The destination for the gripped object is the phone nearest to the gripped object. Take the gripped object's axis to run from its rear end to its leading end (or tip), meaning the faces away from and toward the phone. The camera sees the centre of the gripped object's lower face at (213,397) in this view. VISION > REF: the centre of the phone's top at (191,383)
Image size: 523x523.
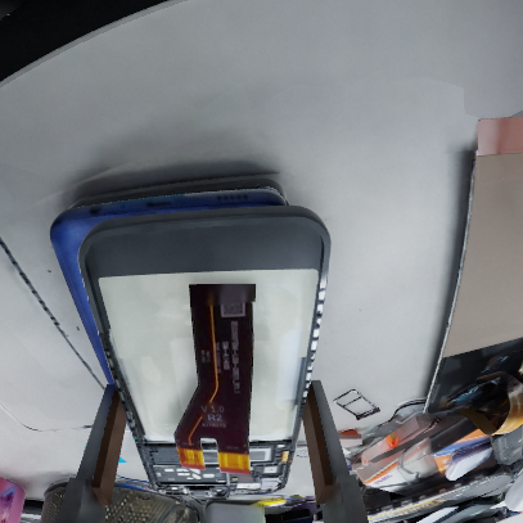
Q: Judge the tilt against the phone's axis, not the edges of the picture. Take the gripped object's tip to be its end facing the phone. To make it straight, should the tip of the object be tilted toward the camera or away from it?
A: The tip should be tilted 4° toward the camera.
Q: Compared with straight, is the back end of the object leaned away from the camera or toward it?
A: Toward the camera
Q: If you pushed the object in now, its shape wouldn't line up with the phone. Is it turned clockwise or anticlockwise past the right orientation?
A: It's turned clockwise past it.
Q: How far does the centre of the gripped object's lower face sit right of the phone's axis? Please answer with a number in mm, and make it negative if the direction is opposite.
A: 9.2
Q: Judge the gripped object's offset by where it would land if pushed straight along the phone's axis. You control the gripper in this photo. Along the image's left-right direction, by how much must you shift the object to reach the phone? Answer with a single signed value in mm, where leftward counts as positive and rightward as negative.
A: +9.2 mm
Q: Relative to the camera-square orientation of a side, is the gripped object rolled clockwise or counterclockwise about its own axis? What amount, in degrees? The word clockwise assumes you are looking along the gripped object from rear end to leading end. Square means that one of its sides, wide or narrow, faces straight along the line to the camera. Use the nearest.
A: 3° counterclockwise
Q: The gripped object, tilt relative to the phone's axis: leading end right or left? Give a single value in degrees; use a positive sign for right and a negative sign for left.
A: 1
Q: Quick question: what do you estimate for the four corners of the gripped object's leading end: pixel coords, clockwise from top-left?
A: (74,218), (330,205), (283,483), (154,485)
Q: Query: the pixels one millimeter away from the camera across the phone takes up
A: 1.4
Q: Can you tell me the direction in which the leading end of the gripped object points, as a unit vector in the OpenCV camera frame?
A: [0.05, -0.65, 0.76]
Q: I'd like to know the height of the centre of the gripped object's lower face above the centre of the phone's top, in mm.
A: 6.9
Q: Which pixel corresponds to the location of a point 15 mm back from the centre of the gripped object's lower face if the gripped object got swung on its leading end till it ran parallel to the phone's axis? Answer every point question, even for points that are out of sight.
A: (213,428)
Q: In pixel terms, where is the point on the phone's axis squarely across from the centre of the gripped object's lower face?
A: (191,396)
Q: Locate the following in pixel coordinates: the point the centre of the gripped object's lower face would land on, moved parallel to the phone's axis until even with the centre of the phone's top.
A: (213,383)
